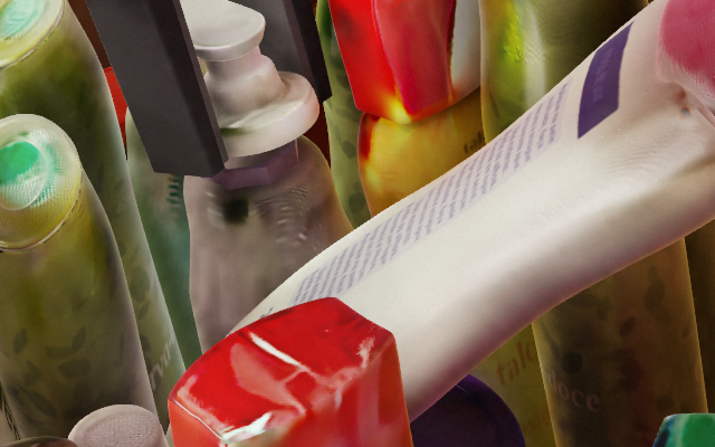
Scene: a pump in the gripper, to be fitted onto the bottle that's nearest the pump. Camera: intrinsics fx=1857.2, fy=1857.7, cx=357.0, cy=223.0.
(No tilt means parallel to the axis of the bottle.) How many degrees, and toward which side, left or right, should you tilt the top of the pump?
6 degrees, right

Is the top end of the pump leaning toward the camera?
No

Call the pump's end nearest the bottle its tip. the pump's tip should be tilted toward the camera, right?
no

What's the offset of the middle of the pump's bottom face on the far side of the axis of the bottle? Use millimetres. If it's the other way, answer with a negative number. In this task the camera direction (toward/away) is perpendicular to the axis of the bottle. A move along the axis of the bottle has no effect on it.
-4

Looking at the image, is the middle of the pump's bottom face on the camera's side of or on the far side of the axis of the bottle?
camera's side

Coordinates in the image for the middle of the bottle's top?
(245, 142)

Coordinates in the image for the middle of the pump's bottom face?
(258, 126)

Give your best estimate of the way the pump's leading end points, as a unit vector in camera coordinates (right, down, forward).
[0.24, 0.84, 0.49]

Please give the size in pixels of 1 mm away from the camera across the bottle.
2.2

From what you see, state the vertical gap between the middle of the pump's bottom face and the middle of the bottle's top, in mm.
7 mm

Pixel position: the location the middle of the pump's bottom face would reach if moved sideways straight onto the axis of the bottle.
(240, 120)

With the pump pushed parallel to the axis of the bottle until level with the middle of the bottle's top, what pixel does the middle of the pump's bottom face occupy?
(263, 148)
